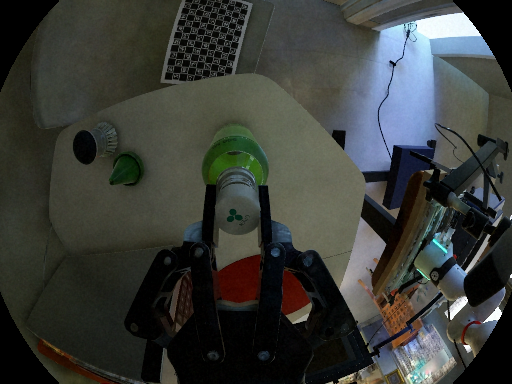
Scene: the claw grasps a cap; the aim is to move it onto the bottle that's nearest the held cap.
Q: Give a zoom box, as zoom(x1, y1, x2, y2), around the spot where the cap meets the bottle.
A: zoom(200, 150, 300, 250)
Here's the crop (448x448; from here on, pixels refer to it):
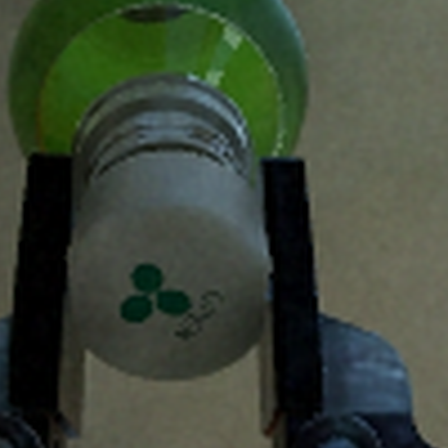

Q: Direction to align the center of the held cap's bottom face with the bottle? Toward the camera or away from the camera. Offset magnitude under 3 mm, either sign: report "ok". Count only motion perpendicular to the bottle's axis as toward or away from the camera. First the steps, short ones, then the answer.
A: Leading end at [170, 238], bottle at [165, 214]
Gap along the axis ≈ 3.6 mm
Pushed straight on, it lands at [169, 227]
Its miss has a component of 12.9 px away from the camera
Scale that way ≈ 5.67 px/mm
Offset = 12.9 / 5.67 = 2.3 mm
=> ok

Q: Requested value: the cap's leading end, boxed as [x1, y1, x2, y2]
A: [73, 147, 268, 319]

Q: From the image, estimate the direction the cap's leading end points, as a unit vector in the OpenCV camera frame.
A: [-0.06, -0.43, 0.90]

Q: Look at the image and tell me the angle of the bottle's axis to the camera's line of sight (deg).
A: 28

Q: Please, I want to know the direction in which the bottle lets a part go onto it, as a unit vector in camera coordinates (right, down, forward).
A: [-0.12, -0.44, 0.89]

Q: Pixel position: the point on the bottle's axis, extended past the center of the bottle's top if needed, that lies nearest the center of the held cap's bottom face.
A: [166, 225]

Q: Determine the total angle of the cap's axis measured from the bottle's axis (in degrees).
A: 3
